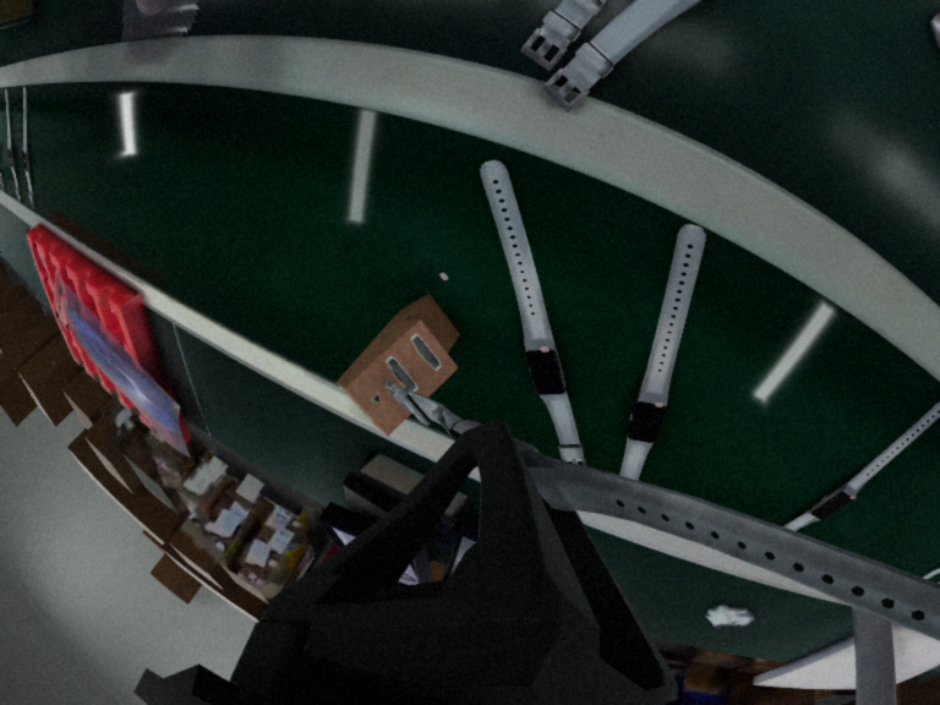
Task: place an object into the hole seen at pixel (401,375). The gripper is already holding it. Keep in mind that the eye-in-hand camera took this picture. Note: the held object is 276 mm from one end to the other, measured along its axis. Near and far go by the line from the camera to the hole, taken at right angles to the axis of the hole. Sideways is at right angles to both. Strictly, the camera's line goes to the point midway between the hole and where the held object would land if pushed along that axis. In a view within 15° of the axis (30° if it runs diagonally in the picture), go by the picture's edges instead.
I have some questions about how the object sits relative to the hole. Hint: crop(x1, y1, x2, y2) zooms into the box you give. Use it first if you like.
crop(310, 320, 440, 450)
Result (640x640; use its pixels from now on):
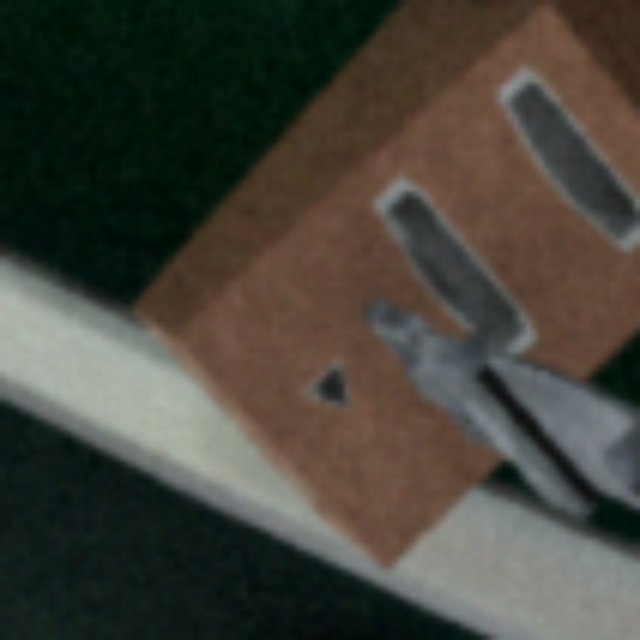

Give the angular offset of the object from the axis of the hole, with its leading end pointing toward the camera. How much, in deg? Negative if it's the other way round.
1

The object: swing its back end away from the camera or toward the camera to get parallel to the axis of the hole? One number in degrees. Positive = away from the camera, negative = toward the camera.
-1

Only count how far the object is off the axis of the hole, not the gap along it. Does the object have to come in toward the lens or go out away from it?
out

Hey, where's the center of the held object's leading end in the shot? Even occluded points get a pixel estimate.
(420,371)

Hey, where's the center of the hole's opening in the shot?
(453,274)

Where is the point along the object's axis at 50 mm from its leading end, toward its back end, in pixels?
(585,456)

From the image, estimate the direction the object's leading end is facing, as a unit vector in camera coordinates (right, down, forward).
[-0.46, -0.07, 0.88]

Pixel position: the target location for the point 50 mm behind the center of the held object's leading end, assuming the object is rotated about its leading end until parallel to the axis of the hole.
(577,442)

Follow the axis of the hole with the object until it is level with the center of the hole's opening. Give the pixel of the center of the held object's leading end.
(375,350)

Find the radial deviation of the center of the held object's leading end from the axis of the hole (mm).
13.7 mm
